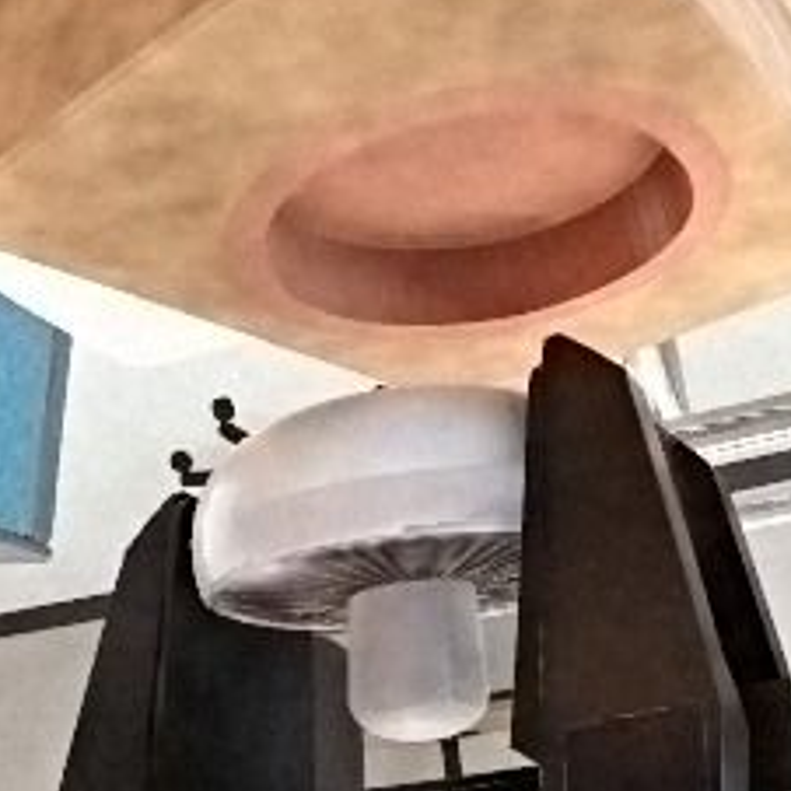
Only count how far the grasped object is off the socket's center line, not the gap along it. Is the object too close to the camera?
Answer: No.

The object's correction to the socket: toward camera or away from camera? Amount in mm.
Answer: Toward camera, 7 mm.

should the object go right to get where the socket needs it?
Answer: yes

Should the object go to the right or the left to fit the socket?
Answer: It should go to the right.

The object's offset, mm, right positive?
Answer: -12 mm
